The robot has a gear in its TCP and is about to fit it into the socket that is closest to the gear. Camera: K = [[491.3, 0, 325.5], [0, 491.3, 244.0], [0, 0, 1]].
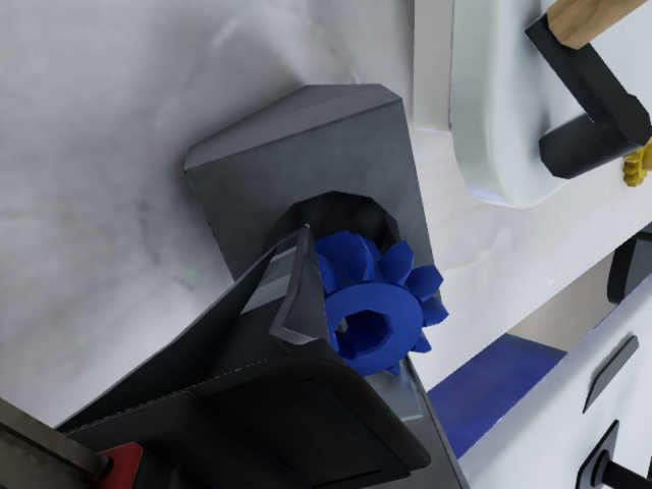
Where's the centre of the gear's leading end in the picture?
(338, 268)
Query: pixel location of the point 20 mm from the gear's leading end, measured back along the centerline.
(353, 309)
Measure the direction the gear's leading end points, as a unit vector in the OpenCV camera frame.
[-0.20, -0.54, 0.82]
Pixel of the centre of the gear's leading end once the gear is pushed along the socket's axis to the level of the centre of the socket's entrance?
(336, 265)
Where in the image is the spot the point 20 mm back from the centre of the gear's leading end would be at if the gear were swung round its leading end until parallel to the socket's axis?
(352, 304)
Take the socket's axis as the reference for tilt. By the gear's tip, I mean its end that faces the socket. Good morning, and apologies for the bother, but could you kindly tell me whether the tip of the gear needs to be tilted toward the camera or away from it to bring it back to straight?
Away
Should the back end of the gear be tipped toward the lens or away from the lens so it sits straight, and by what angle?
Toward the lens, 5.5°
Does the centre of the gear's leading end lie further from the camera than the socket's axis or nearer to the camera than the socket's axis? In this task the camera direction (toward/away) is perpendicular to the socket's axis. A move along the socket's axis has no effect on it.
Further
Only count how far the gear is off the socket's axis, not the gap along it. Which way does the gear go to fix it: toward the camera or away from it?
Toward the camera, 2 mm.
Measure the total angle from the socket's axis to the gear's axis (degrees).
5.5
